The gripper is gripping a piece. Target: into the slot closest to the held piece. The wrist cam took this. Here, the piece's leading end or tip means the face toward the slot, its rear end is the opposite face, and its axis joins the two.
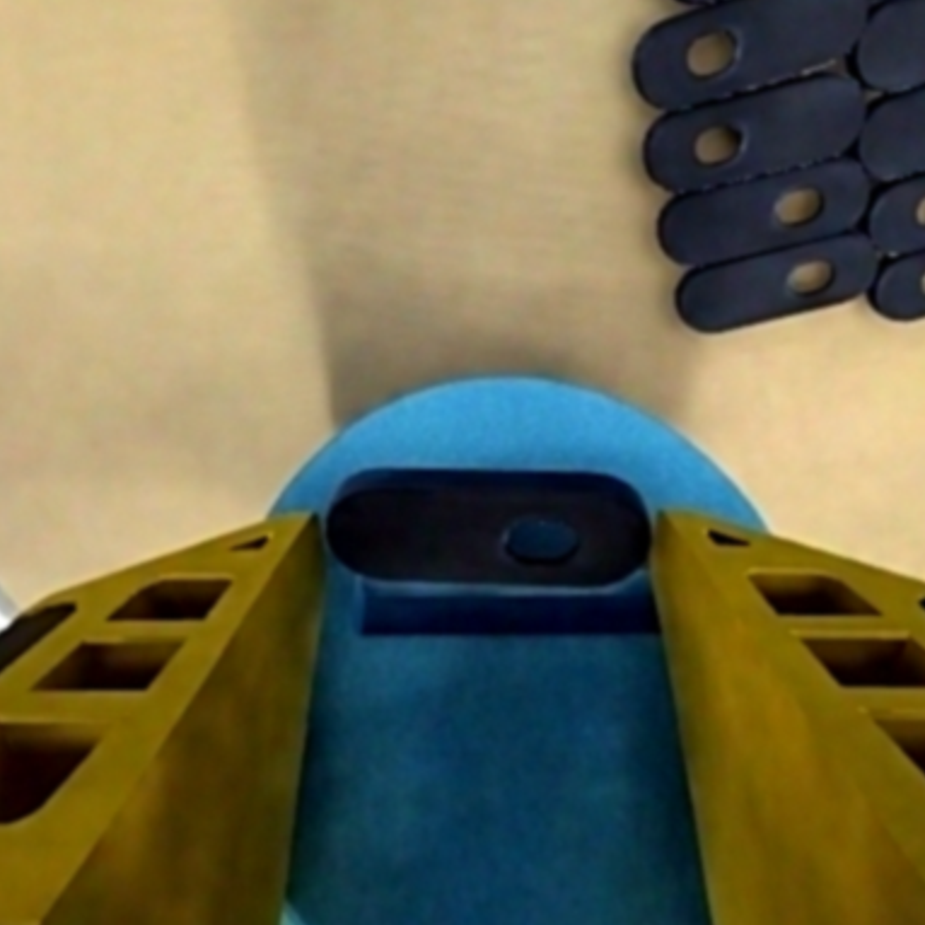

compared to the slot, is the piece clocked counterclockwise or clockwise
clockwise
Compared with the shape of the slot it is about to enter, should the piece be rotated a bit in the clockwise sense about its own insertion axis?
No
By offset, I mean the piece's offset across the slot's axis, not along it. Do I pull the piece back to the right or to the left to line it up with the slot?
right
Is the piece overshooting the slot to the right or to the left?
left
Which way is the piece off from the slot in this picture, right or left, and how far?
Left, 4.7 mm
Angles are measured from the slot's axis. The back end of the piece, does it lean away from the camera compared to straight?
Yes
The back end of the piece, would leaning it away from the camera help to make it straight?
No
